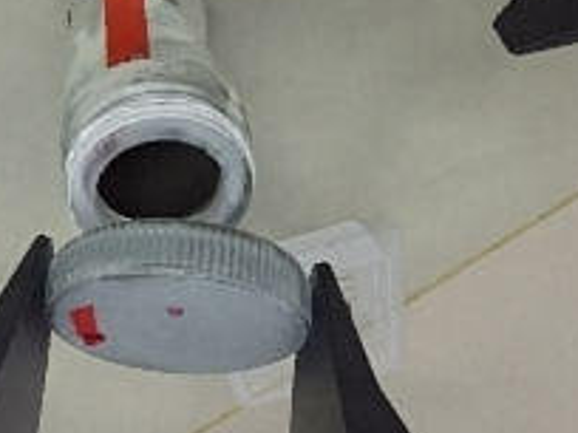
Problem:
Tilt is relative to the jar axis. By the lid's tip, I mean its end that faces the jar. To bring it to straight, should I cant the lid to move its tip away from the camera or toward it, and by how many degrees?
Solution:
Tip away from the camera, 16°
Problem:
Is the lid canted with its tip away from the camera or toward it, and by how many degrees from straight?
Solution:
Tip toward the camera, 16°
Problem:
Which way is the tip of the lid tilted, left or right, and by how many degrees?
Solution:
Right, 12 degrees
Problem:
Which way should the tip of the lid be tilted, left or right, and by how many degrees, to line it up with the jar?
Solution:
Left, 12 degrees
